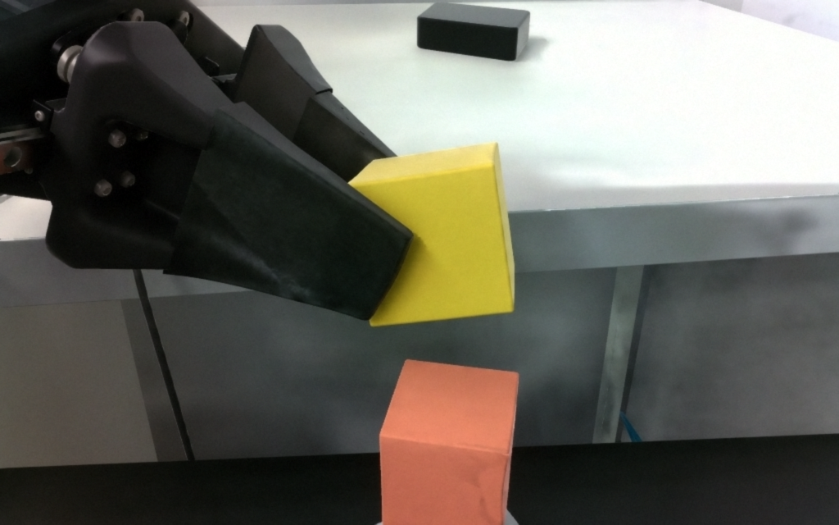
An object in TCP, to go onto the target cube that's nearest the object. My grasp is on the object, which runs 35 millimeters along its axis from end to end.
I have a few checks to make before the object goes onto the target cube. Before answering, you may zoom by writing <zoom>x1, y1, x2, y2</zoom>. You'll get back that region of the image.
<zoom>200, 5, 720, 525</zoom>
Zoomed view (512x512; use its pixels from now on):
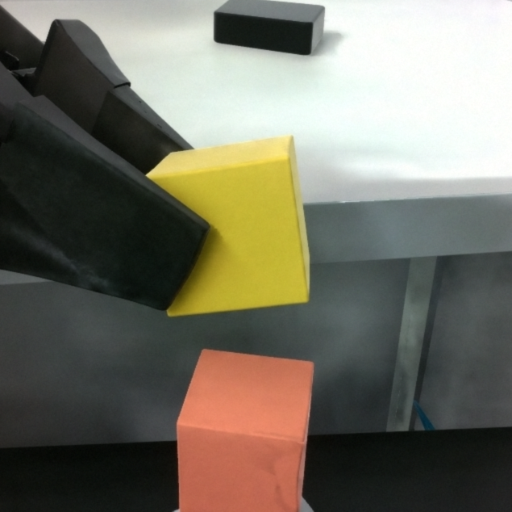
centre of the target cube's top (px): (249, 390)
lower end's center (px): (243, 286)
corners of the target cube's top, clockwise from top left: (201, 347), (314, 360), (306, 441), (175, 423)
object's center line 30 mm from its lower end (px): (225, 172)
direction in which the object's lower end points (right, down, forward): [0.16, 0.95, 0.28]
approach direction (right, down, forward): [-0.01, 0.88, 0.48]
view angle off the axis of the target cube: 50°
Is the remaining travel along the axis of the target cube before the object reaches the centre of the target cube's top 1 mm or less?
no
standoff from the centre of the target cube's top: 35.7 mm
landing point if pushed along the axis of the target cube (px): (240, 393)
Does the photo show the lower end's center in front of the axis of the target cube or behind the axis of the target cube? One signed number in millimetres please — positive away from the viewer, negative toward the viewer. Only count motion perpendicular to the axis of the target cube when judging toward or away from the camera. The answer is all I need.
-1.8
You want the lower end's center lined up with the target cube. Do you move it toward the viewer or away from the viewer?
away
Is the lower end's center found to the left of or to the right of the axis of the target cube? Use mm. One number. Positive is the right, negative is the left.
-2.4
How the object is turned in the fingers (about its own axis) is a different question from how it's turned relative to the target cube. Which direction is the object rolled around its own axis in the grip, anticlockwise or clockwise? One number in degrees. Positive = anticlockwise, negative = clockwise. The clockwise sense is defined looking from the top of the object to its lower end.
7
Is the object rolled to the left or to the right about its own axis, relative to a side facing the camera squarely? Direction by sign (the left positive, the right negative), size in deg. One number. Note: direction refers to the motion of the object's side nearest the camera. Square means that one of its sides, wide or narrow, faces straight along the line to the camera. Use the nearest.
8
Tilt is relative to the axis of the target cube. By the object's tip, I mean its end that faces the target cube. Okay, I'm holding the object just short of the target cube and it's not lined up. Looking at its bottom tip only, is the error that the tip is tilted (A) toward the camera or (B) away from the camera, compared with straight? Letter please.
A
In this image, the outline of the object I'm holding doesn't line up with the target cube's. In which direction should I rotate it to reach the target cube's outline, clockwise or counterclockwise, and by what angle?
Clockwise, 4°.
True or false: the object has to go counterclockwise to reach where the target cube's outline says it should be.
False.
